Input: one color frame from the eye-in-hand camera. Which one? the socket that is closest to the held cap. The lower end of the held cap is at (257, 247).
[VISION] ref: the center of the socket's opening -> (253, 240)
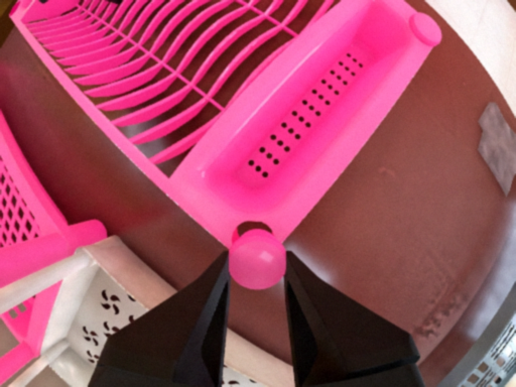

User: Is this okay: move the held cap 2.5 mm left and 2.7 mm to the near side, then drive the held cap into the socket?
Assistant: Not yet. Tilt the held cap's back end 11° to the near side, pivoting on its leading end. Then make that move, and push it straight in.
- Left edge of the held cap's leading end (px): (237, 246)
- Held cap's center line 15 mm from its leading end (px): (257, 261)
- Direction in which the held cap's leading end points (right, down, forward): [-0.01, -0.25, 0.97]
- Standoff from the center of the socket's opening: 3.3 mm
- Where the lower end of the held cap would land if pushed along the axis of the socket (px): (257, 245)
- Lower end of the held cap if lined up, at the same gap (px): (253, 242)
